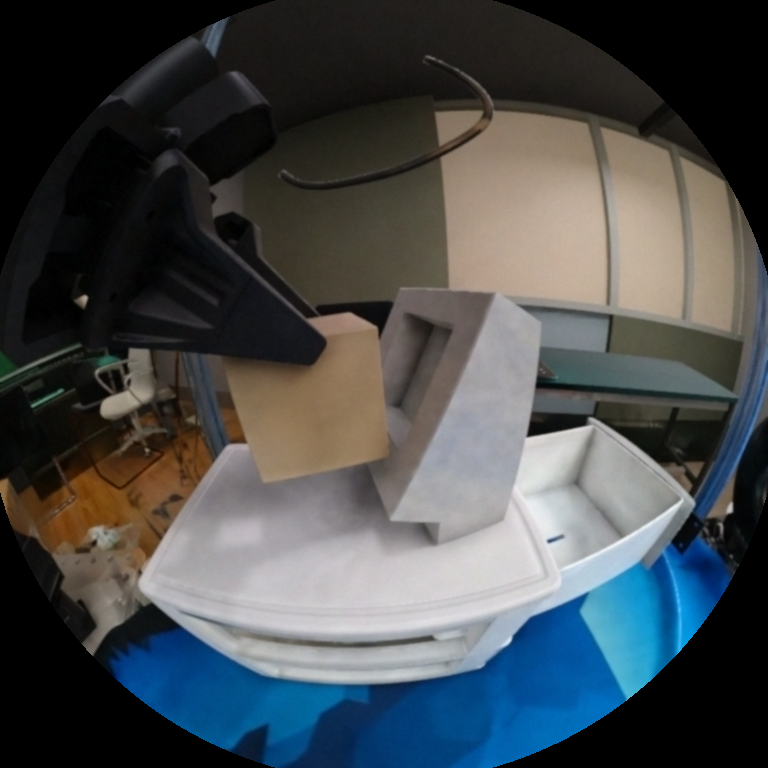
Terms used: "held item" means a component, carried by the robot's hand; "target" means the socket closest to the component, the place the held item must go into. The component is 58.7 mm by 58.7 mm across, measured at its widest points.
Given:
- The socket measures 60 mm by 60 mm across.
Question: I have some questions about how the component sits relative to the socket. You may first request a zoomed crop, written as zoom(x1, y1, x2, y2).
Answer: zoom(180, 190, 560, 570)
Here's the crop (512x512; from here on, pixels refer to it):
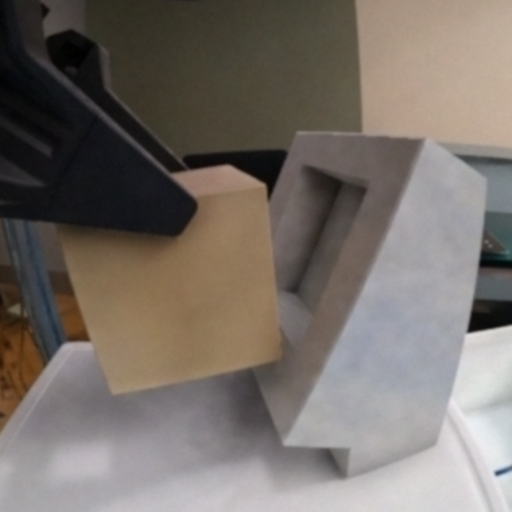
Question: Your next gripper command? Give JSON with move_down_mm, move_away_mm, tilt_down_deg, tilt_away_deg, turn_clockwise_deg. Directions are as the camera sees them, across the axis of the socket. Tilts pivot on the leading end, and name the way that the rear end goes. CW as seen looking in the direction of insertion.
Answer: {"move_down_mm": -8.2, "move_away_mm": -1.6, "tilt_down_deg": -27, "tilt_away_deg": -5, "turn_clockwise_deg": -1}
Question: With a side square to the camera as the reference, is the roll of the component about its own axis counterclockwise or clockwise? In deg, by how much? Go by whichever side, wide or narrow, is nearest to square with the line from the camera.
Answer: 20° clockwise
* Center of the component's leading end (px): (252, 250)
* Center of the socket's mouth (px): (300, 243)
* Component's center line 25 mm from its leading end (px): (185, 263)
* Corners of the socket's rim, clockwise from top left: (303, 163), (370, 181), (296, 351), (255, 283)
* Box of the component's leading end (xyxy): [229, 164, 283, 359]
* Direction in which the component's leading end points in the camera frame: [0.95, -0.19, 0.24]
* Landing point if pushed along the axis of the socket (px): (292, 263)
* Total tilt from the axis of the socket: 28°
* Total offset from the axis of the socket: 8 mm
